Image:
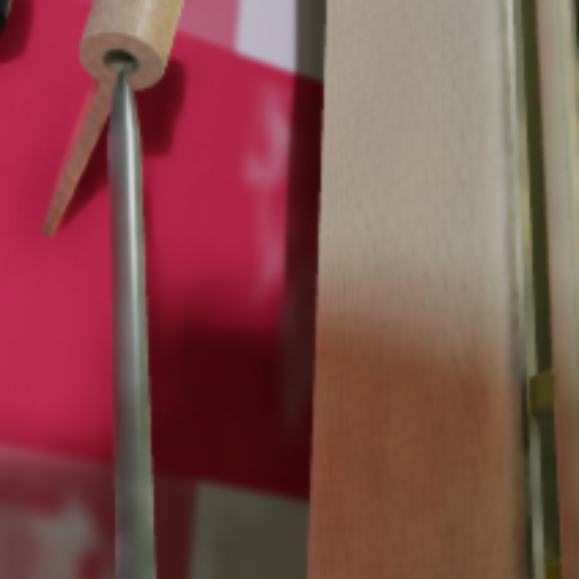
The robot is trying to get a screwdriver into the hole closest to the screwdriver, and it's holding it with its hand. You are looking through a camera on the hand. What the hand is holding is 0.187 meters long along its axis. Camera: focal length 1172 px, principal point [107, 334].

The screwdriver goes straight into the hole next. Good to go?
Not yet. Swing the screwdriver's rear end 14° left and 3° away from the camera, pivoting on its leading end. Move the screwdriver 0.6 mm left and 1.8 mm towards the camera. Then push it straight in.
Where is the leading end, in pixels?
[122, 71]
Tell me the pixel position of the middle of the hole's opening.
[121, 61]
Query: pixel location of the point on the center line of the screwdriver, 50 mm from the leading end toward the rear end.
[131, 385]
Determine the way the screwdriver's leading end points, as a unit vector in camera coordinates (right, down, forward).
[-0.02, -0.90, 0.43]
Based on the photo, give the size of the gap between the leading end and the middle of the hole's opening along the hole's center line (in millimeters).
0.2 mm
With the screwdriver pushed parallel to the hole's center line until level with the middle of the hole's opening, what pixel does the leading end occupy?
[122, 70]
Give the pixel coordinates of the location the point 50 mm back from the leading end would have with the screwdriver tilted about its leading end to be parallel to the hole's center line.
[32, 376]
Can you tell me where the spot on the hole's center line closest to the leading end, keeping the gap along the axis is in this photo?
[120, 63]
